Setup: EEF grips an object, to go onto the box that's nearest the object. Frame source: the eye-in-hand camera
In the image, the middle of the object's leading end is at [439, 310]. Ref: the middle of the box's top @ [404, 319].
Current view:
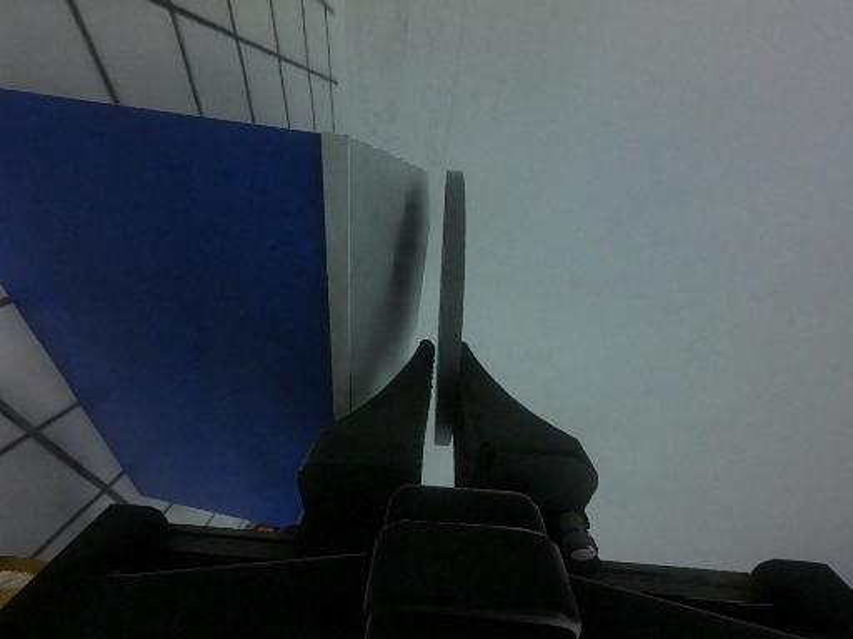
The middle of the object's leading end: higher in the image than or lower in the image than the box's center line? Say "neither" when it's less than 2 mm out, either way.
Higher
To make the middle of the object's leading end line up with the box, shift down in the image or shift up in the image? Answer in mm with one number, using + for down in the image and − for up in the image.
10
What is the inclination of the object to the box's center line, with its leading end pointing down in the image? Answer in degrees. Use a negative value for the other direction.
7
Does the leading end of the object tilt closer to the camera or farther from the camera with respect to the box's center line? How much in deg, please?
Closer, 1 degree
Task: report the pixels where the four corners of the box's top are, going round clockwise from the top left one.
[347, 131], [436, 174], [413, 351], [351, 555]
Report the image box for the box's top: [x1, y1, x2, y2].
[347, 131, 436, 555]
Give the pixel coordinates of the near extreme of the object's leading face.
[441, 303]
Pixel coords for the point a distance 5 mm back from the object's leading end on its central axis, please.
[447, 310]
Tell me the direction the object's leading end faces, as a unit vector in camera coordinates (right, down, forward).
[-1.00, -0.05, 0.04]
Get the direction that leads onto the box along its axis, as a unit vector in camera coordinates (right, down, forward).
[-0.98, -0.17, 0.05]
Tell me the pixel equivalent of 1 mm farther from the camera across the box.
0.2
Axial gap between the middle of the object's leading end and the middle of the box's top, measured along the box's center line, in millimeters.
22 mm
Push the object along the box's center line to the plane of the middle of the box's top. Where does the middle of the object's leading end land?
[404, 304]
